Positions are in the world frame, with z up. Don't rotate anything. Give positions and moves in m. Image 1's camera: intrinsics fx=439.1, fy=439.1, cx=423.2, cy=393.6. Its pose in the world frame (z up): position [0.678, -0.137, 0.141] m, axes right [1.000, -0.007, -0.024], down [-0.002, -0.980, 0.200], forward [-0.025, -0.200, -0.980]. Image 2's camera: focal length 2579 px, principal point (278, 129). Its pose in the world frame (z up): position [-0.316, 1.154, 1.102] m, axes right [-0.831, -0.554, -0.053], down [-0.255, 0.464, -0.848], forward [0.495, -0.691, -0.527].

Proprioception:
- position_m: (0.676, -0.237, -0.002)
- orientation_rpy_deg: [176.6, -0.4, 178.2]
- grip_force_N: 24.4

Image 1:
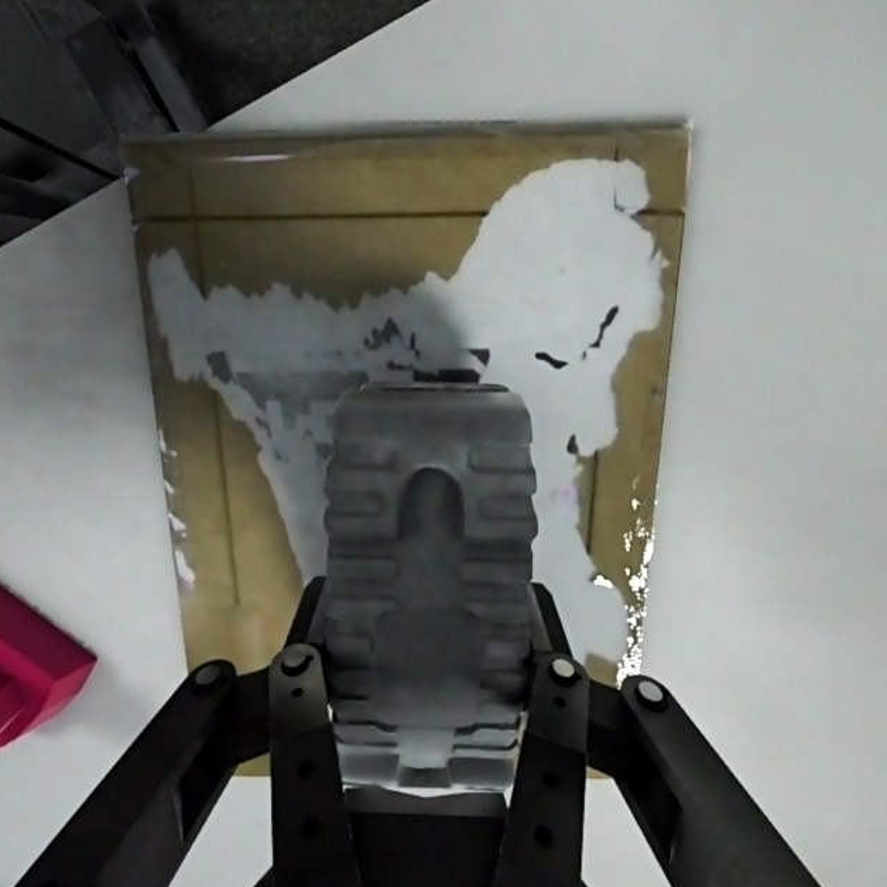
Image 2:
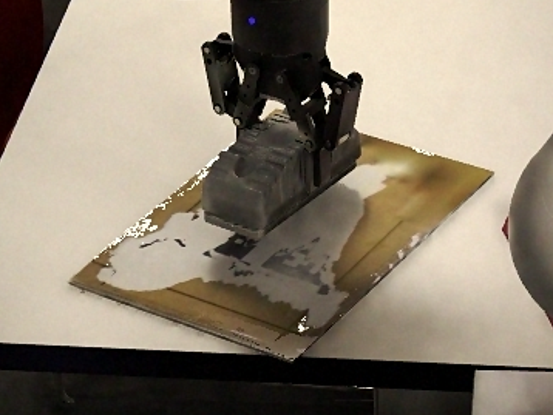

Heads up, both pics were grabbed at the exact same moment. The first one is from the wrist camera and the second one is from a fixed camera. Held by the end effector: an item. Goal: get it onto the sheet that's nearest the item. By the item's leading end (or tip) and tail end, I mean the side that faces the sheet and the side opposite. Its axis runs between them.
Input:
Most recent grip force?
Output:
24.4 N
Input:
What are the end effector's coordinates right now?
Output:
(0.676, -0.237, -0.002)
